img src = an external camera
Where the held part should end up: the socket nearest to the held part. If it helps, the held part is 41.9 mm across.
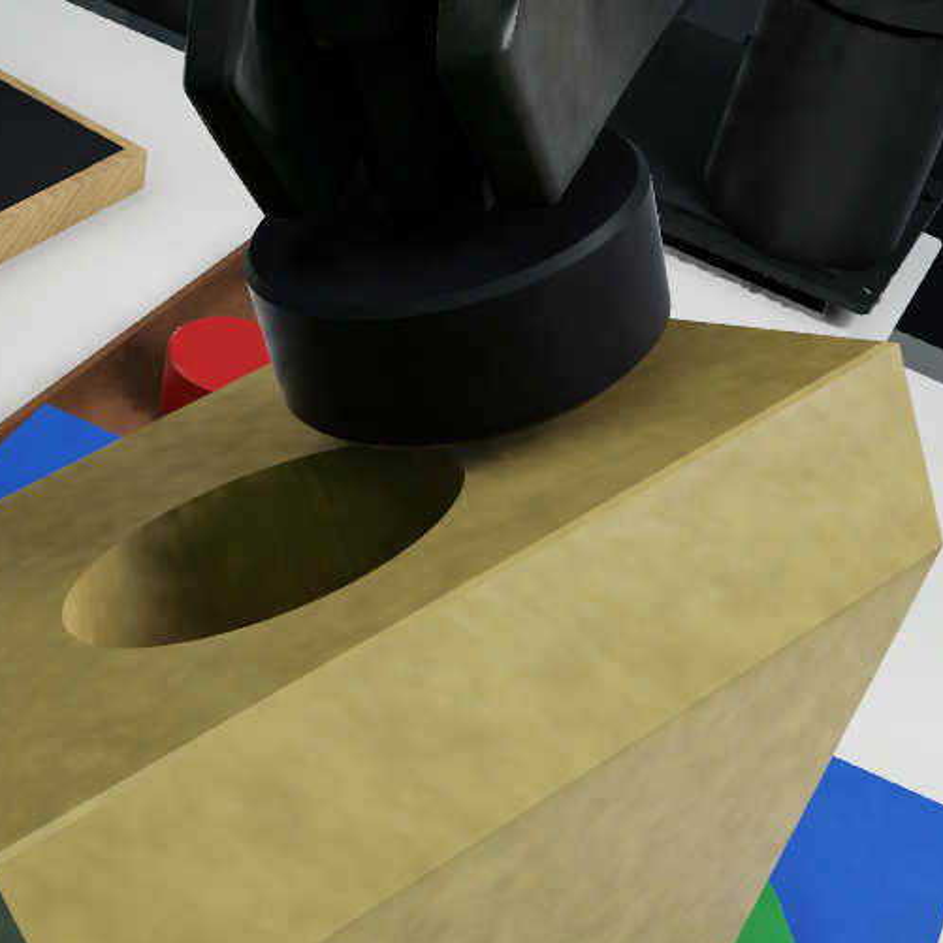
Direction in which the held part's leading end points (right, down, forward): [0.23, 0.75, 0.62]
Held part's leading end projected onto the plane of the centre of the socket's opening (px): (492, 399)
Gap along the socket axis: 6.4 mm
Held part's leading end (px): (474, 343)
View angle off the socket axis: 71°
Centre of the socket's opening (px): (261, 538)
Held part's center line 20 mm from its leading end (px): (431, 166)
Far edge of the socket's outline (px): (251, 473)
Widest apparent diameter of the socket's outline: 429 px
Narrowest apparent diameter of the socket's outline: 142 px
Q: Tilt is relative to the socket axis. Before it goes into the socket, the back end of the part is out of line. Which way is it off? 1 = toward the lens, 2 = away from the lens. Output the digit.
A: 1
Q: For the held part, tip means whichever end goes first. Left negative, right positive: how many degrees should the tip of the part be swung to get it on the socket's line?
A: 3°
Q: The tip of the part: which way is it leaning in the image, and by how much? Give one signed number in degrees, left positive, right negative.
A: 3°
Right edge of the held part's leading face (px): (663, 285)
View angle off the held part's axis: 62°
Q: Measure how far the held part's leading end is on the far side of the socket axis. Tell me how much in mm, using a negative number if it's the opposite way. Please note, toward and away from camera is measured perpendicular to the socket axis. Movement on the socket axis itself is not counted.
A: 16.3
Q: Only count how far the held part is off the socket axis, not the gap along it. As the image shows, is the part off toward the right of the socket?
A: Yes
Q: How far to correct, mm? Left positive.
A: 27.3 mm
